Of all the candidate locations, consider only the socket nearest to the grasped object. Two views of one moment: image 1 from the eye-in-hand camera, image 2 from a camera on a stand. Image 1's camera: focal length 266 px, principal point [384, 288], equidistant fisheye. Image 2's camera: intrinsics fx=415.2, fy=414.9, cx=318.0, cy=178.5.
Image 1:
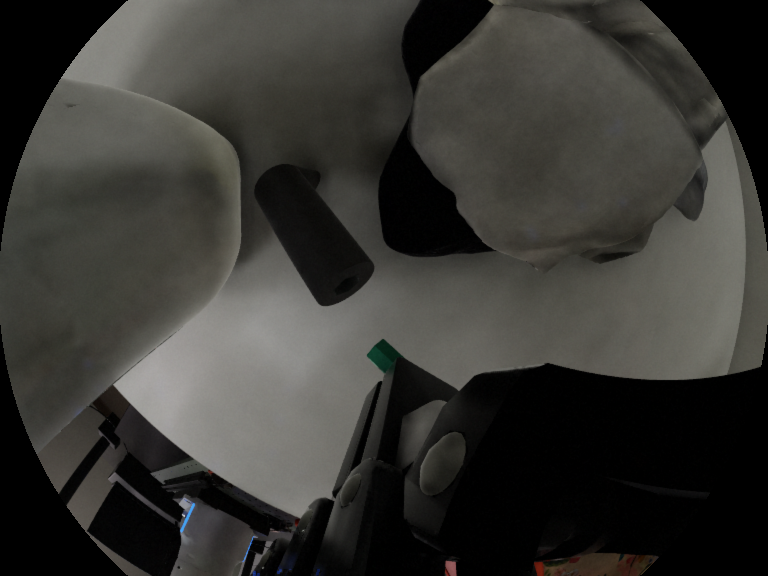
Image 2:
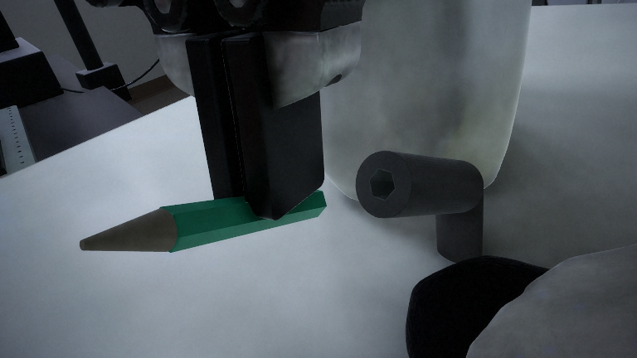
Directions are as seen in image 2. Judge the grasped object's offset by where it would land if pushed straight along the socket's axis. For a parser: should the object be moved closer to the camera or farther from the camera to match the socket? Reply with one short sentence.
It should be moved closer to the camera.
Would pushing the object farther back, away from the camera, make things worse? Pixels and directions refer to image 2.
Yes
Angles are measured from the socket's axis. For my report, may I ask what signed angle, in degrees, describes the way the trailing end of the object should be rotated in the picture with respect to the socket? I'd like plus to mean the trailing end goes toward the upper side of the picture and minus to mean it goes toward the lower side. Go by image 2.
+5°
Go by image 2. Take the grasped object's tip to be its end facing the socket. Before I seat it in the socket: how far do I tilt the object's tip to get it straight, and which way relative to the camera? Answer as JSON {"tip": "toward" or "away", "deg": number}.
{"tip": "toward", "deg": 10}
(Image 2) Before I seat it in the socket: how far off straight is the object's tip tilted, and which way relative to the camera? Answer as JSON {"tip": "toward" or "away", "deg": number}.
{"tip": "away", "deg": 10}
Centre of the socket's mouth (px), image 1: [347, 285]
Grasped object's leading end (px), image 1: [374, 348]
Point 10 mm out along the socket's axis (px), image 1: [366, 312]
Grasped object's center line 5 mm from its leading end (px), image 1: [386, 359]
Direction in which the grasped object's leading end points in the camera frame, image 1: [-0.73, -0.63, 0.29]
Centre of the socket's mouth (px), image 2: [381, 184]
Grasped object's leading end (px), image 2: [315, 201]
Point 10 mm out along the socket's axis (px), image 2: [360, 183]
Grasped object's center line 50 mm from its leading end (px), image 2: [153, 231]
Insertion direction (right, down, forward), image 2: [0.69, 0.02, 0.73]
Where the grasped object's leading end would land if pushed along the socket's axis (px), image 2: [356, 200]
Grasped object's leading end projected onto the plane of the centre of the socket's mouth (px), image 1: [342, 302]
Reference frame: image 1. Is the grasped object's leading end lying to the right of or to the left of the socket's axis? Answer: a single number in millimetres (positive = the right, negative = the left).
-4
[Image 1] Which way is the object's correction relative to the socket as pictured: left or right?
Right
